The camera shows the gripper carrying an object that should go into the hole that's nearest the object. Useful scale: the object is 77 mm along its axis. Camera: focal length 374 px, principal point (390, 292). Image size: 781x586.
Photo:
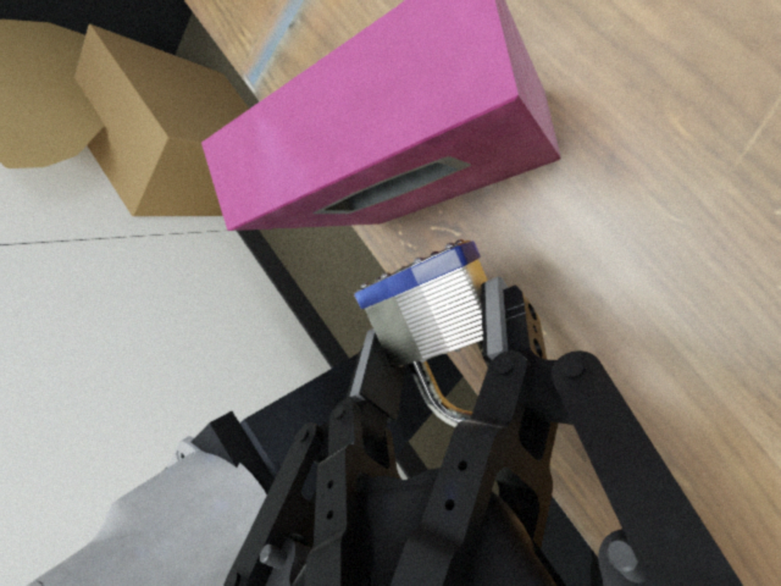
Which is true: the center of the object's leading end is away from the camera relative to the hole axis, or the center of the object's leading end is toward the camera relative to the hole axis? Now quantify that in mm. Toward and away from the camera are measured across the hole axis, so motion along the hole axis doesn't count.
Can't tell exactly from this view: probably between 14.0 mm toward and 3.0 mm toward. A closer look or another angle would help.

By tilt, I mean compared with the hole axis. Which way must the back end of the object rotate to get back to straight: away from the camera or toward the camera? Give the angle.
Away from the camera, 1.6°

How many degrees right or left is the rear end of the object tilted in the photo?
8.7° right.

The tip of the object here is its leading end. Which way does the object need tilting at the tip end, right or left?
Right

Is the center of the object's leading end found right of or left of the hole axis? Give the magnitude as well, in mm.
Right, 0.3 mm

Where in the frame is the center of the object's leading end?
(409, 262)

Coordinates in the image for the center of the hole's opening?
(389, 190)

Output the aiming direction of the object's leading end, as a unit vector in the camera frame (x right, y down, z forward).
[-0.41, -0.91, -0.02]

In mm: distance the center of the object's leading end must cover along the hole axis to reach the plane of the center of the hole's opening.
31.8 mm

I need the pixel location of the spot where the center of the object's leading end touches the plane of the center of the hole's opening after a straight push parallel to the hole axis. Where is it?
(389, 187)

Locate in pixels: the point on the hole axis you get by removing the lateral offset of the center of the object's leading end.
(408, 262)
